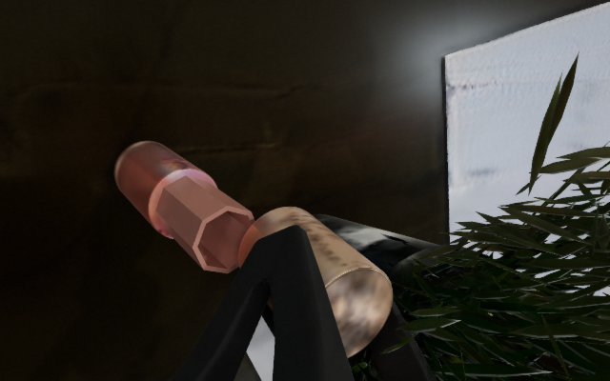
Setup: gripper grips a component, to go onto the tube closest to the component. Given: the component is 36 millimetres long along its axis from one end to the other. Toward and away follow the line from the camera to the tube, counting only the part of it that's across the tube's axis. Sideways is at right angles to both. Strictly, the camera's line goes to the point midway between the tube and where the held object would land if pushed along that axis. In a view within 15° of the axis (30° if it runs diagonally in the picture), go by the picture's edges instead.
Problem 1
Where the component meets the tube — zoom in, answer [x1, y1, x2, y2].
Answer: [130, 81, 430, 381]
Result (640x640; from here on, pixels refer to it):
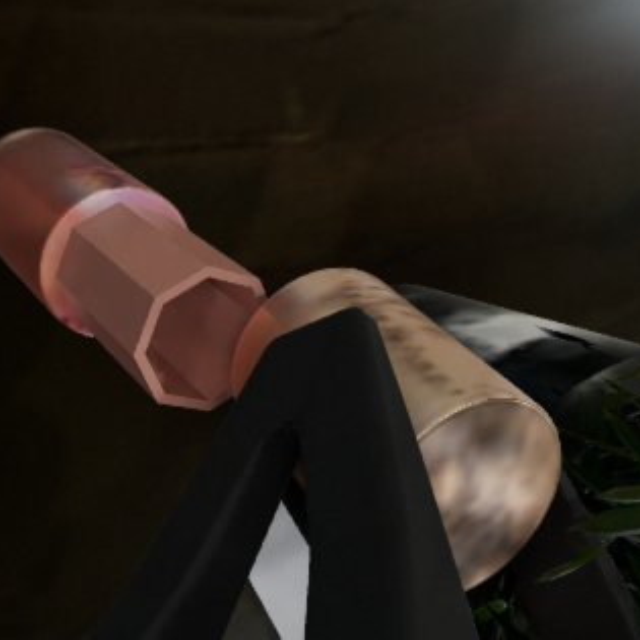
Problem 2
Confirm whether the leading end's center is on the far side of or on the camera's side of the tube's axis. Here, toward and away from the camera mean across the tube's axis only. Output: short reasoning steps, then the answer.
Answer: Leading end at (319, 354), tube at (209, 339)
Gap along the axis ≈ 6.7 mm
Pushed straight on, it lands at (294, 336)
Its miss has a component of 65.1 px away from the camera
Scale that way ≈ 5.97 px/mm
Offset = 65.1 / 5.97 = 10.9 mm
=> Far side
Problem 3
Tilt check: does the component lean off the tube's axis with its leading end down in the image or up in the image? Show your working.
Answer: Leading end at (319, 354)
30 mm back along its center line: (441, 474)
If it were straight, that would be at (454, 454)
The difference has a component of 24.1 px down in the image
At about 8.94 px/mm, that's 24.1 / 8.94 = 2.7 mm
Its rear end leans asin(2.7 / 30) = 5° that way, so its leading end points up in the image
=> Up
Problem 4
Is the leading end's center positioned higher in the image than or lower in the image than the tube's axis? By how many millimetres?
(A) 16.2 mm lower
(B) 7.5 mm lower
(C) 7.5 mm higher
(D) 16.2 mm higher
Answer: C
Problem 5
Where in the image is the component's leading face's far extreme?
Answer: (373, 399)
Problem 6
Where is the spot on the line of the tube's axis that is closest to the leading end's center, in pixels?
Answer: (231, 358)
